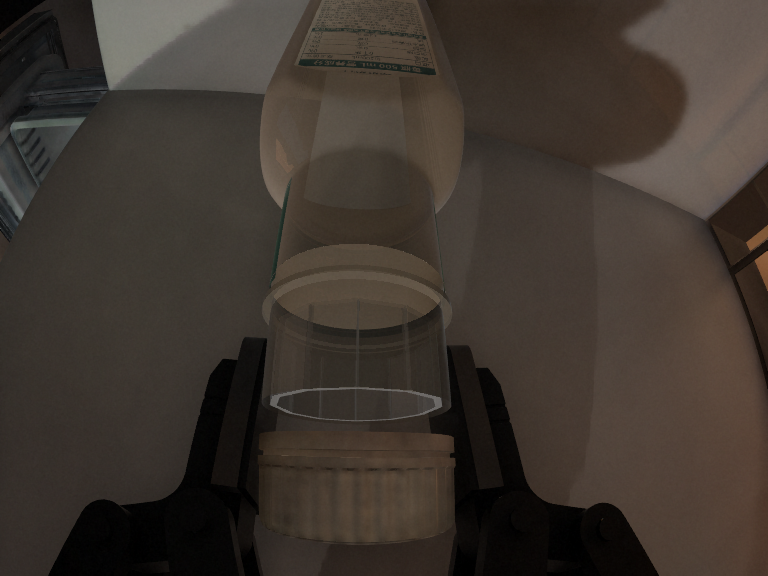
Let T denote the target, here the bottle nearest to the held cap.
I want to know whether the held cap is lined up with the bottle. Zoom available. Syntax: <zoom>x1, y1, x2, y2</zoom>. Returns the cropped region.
<zoom>210, 256, 530, 576</zoom>
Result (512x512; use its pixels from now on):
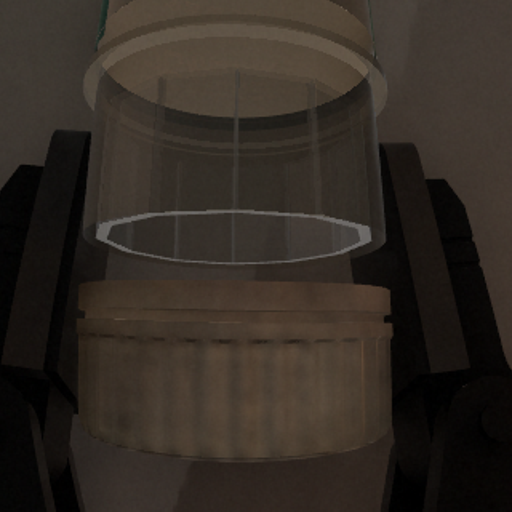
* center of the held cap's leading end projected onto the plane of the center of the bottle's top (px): (234, 250)
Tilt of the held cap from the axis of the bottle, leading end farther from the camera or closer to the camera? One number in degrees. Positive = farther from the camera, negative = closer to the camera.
-1
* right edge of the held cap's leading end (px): (386, 292)
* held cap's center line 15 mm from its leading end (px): (235, 405)
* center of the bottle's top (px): (234, 243)
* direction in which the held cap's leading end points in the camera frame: [-0.02, -0.88, 0.47]
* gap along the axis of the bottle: 6.3 mm
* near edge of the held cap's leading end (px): (234, 280)
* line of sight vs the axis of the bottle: 79°
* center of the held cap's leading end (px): (234, 295)
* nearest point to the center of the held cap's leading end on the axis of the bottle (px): (234, 291)
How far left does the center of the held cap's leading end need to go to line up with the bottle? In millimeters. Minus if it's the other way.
+0.1
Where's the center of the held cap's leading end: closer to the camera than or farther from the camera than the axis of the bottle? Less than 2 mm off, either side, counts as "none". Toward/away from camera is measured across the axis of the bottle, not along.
farther
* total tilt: 1°
